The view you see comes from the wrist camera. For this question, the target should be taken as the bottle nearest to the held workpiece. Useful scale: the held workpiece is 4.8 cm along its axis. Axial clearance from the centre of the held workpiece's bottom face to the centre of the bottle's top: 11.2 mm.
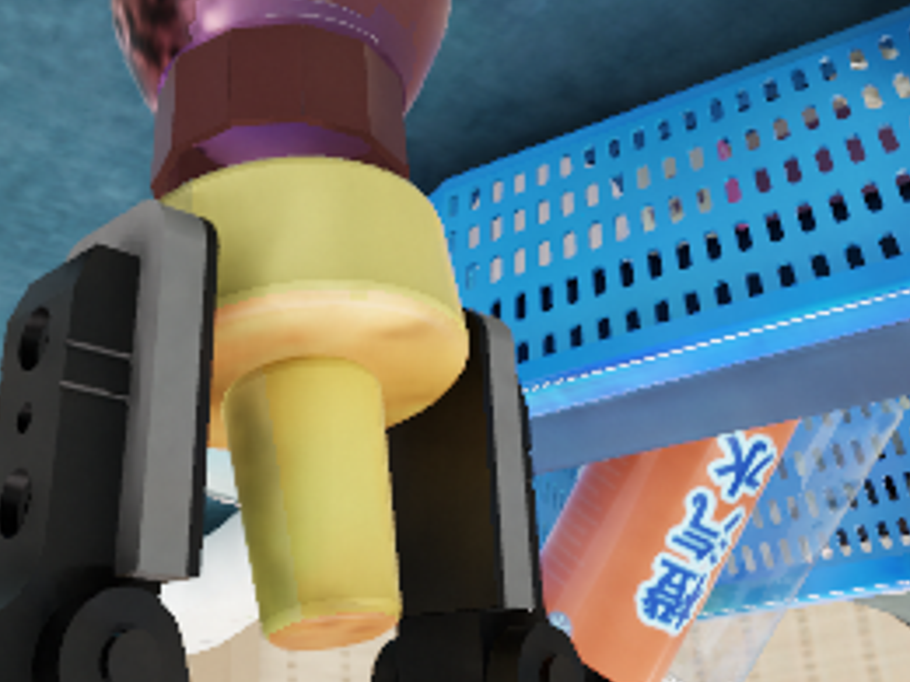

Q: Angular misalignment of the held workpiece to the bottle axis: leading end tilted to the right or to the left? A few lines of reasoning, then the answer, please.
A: Leading end at (281, 250)
30 mm back along its center line: (311, 472)
If it were straight, that would be at (281, 475)
The difference has a component of 29.7 px to the right
At about 8.92 px/mm, that's 29.7 / 8.92 = 3.3 mm
Its back end leans asin(3.3 / 30) = 6° that way, so its leading end points to the left
=> Left
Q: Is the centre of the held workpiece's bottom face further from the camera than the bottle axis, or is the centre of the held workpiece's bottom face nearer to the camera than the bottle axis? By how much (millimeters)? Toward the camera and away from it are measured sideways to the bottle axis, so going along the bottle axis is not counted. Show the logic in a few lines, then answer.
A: Leading end at (281, 250), bottle at (282, 198)
Gap along the axis ≈ 11.2 mm
Pushed straight on, it lands at (281, 179)
Its miss has a component of 18.8 px nearer to the camera
Scale that way ≈ 4.37 px/mm
Offset = 18.8 / 4.37 = 4.3 mm
=> 4.3 mm nearer
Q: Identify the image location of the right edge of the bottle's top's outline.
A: (411, 198)
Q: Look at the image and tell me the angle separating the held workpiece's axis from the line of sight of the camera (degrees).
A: 57
